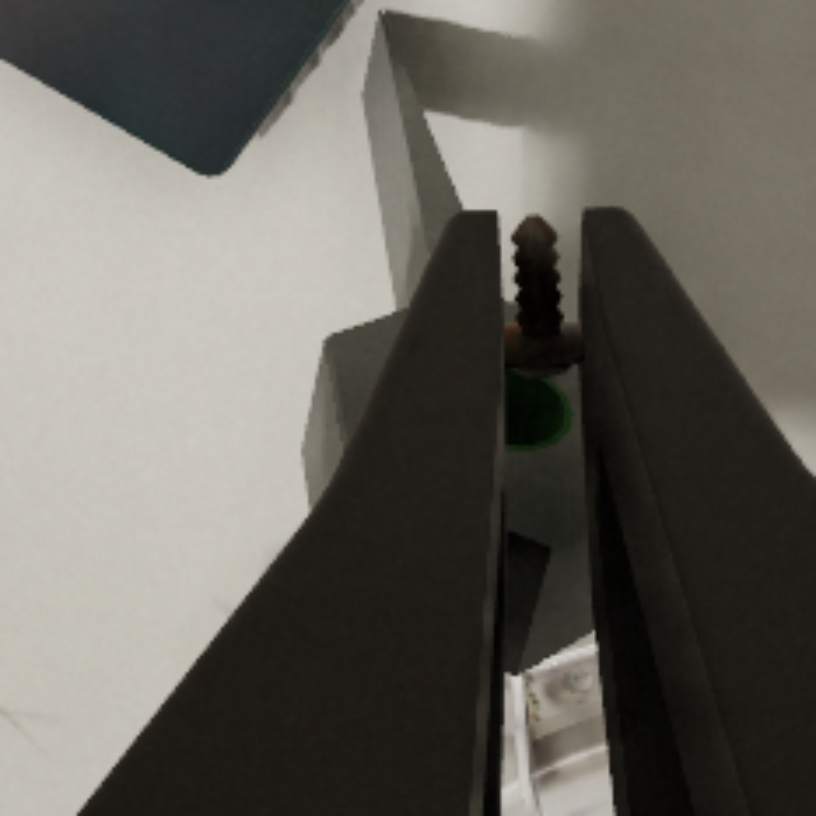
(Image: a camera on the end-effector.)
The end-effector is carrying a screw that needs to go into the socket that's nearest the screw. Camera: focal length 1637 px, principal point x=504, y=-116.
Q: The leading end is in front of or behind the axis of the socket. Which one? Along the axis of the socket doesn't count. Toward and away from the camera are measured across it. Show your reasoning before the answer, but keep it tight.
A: Leading end at x=541, y=366, socket at x=504, y=402
Gap along the axis ≈ 10.5 mm
Pushed straight in, it lands at x=509, y=489
Its miss has a component of 82.3 px toward the viewer
Scale that way ≈ 8.92 px/mm
Offset = 82.3 / 8.92 = 9.2 mm
So: in front
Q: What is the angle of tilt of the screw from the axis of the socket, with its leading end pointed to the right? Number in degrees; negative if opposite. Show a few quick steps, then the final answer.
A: Leading end at x=541, y=366
10 mm back along its center line: x=533, y=228
If it were straight, that would be at x=573, y=242
The difference has a component of 42.8 px to the left
At about 15.11 px/mm, that's 42.8 / 15.11 = 2.8 mm
Its rear end leans asin(2.8 / 10) = 16° that way, so its leading end points to the right
So: 16
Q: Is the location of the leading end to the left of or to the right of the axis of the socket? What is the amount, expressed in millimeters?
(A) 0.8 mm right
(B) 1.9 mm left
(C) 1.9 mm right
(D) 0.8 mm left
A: C
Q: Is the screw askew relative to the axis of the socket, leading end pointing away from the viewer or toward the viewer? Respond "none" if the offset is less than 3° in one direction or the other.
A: toward
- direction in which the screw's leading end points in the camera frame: [0.06, 0.98, 0.19]
